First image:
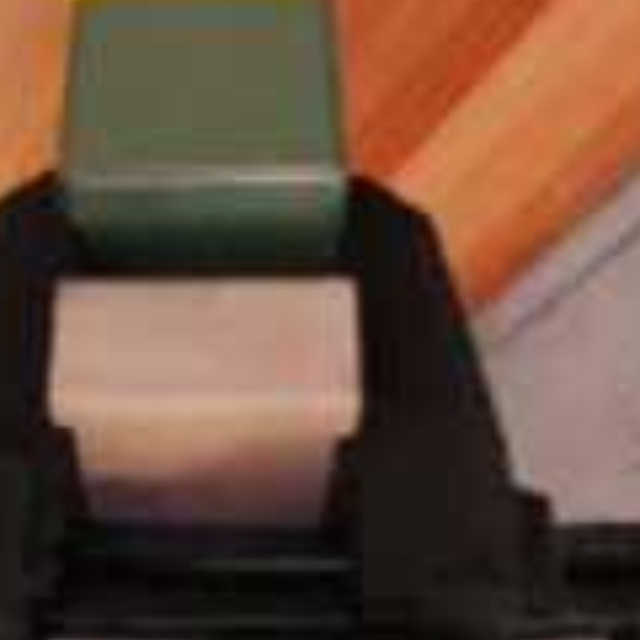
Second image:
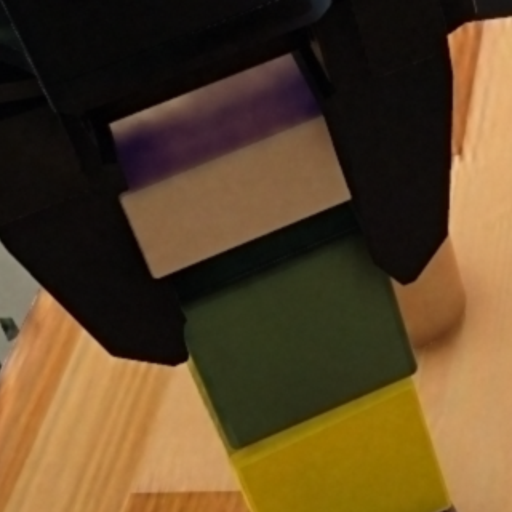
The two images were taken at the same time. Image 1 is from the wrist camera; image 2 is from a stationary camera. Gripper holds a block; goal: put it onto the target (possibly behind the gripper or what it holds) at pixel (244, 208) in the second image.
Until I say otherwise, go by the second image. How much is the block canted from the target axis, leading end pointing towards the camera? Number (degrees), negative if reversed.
-1
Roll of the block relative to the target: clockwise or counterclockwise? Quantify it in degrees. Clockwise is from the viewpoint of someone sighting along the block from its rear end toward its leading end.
1 deg clockwise
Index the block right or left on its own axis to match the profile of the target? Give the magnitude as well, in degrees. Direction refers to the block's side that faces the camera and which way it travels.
1 deg right
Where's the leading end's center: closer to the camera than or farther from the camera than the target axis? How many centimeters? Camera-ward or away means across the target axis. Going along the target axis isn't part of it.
0.47 cm closer
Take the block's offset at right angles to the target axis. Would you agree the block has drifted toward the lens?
Yes
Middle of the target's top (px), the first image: (206, 262)
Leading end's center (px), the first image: (208, 351)
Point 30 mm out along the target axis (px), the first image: (202, 511)
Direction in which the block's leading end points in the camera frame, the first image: [0.06, -0.79, 0.60]
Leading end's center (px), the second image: (235, 178)
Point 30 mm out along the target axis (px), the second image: (177, 33)
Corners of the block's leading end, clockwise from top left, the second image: (114, 164), (306, 85), (371, 195), (155, 284)
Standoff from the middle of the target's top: 0.85 cm
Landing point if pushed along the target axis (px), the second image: (253, 226)
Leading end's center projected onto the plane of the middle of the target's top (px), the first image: (209, 287)
